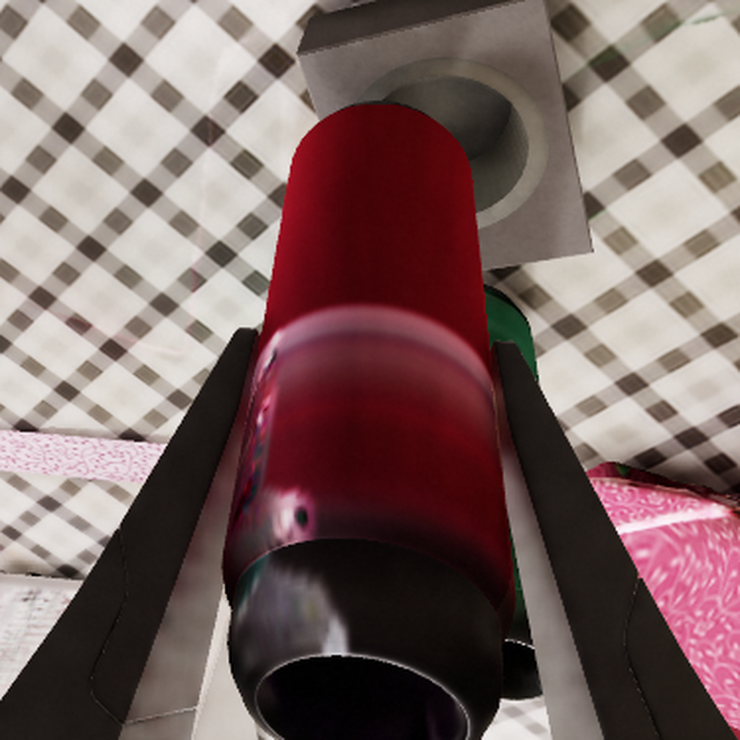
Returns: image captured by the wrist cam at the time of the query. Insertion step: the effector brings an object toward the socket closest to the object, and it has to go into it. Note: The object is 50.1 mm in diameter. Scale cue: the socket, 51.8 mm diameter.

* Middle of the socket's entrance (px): [443, 150]
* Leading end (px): [380, 168]
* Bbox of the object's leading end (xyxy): [302, 99, 458, 231]
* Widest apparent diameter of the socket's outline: 167 px
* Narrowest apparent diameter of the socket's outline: 142 px
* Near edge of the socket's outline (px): [441, 75]
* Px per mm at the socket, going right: 3.2
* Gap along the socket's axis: 19.7 mm
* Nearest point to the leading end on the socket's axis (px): [448, 186]
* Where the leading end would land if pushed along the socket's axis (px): [381, 134]

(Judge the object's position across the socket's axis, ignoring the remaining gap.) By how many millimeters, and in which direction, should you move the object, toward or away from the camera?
6.5 mm away from the camera

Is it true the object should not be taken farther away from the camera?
No

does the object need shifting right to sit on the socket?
yes

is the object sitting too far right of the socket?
no

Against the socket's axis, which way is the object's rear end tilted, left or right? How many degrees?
Right, 0.1°

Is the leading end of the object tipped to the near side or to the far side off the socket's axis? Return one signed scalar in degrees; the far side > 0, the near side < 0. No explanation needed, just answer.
-0.6
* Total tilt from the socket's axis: 0.6°
